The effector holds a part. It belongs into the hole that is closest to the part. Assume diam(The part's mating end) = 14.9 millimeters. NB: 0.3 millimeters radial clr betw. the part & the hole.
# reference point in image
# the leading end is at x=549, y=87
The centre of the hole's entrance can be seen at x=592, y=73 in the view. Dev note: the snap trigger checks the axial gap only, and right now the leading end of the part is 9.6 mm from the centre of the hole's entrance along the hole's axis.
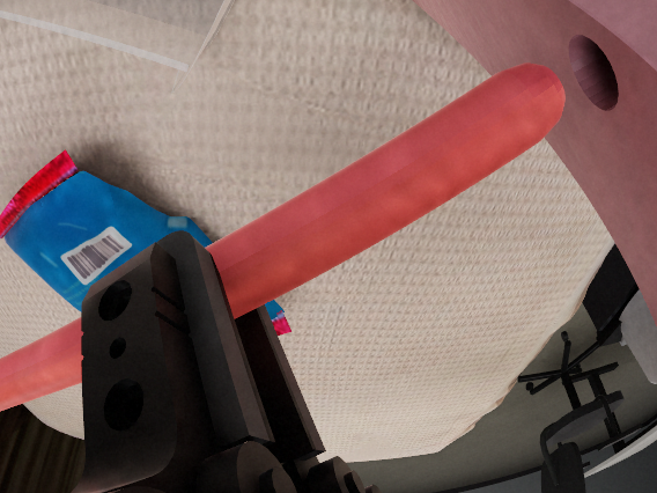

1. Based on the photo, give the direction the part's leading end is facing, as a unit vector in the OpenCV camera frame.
[0.85, -0.49, -0.20]

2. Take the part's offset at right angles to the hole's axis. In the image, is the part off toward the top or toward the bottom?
Top

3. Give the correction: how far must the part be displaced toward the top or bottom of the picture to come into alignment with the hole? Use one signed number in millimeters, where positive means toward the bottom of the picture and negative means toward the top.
+1.7 mm

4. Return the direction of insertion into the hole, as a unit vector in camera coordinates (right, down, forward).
[0.81, -0.43, -0.39]

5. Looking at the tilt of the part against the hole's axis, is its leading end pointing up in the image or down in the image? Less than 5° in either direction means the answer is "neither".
neither

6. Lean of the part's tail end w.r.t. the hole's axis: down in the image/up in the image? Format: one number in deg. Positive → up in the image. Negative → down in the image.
-3

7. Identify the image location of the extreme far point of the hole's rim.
x=577, y=81

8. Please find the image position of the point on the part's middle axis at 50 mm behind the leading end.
x=332, y=218

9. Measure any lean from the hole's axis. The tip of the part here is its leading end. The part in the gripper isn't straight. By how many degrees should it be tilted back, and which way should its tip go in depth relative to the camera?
11°, tip toward the camera

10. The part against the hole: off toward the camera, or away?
away

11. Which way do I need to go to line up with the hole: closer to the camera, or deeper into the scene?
Closer to the camera.
